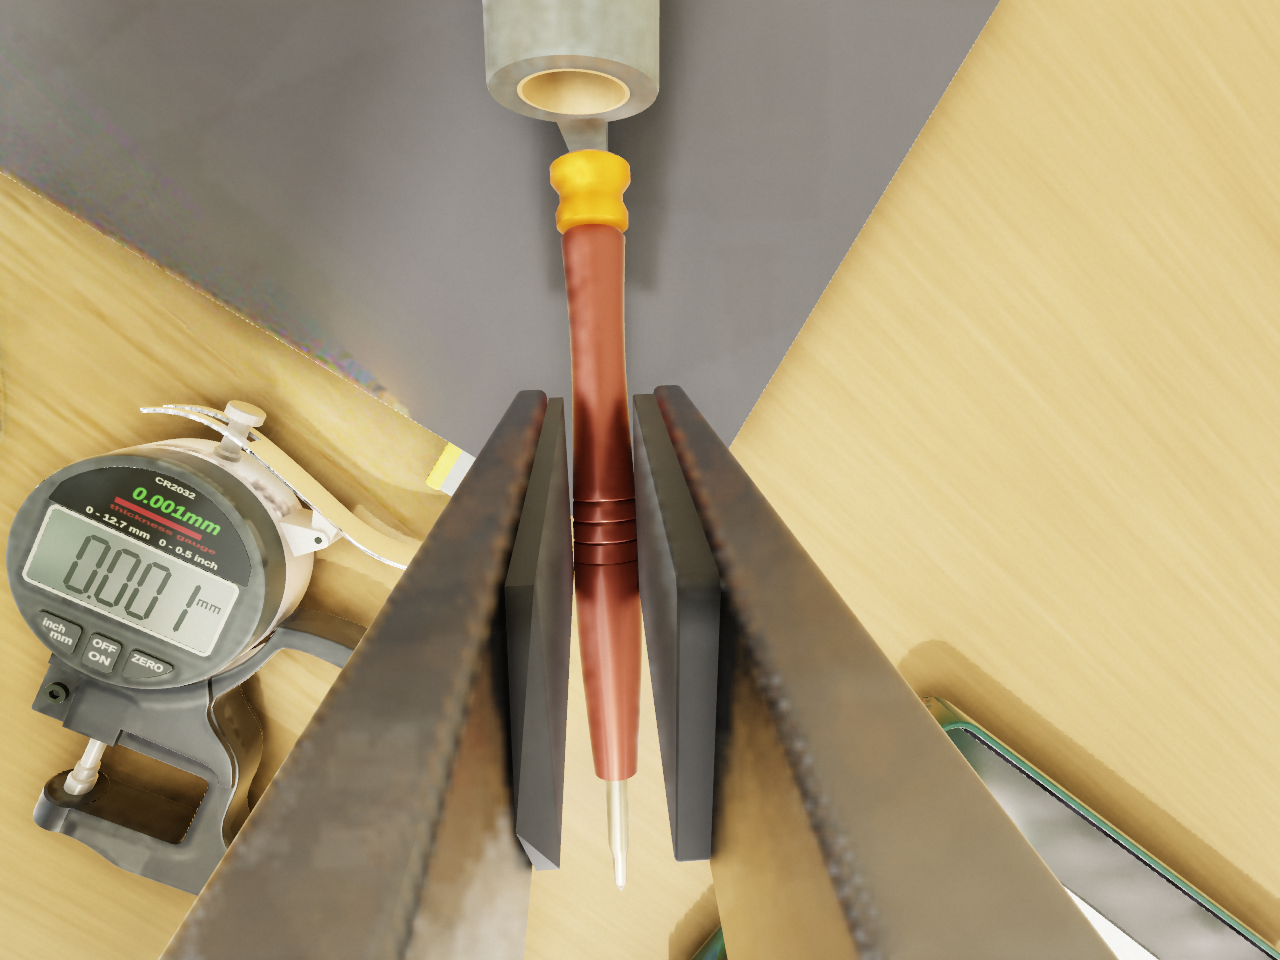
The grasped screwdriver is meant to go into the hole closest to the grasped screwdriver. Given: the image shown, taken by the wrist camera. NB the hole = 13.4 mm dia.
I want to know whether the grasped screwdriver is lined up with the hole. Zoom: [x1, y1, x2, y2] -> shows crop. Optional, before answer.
[390, 20, 870, 500]
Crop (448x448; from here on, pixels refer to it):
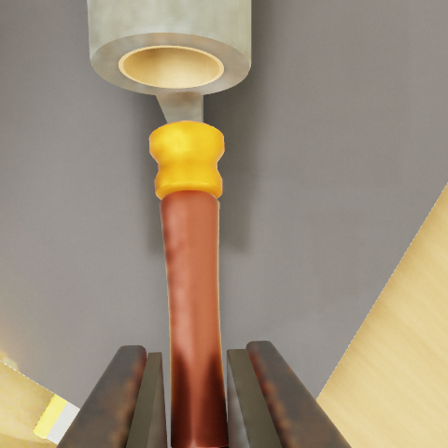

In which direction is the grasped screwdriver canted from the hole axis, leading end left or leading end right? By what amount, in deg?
1 degree left

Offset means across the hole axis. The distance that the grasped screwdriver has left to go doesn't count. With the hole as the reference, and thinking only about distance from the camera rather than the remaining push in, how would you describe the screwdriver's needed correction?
Closer to the camera

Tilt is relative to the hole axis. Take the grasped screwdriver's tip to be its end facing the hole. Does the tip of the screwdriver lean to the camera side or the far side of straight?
It leans to the far side, by 8°.

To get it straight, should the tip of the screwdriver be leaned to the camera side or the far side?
Lean it 8° to the camera side.
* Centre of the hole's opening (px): [171, 68]
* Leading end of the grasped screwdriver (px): [186, 135]
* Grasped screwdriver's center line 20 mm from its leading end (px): [192, 266]
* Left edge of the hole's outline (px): [122, 67]
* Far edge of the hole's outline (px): [172, 86]
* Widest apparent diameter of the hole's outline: 97 px
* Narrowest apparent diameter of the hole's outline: 39 px
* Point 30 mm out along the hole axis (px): [176, 289]
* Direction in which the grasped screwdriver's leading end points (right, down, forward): [-0.04, -1.00, -0.06]
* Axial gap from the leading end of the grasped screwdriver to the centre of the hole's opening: 6.4 mm
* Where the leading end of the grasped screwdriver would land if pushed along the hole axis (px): [185, 90]
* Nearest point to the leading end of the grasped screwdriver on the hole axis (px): [172, 118]
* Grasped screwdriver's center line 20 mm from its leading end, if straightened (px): [188, 268]
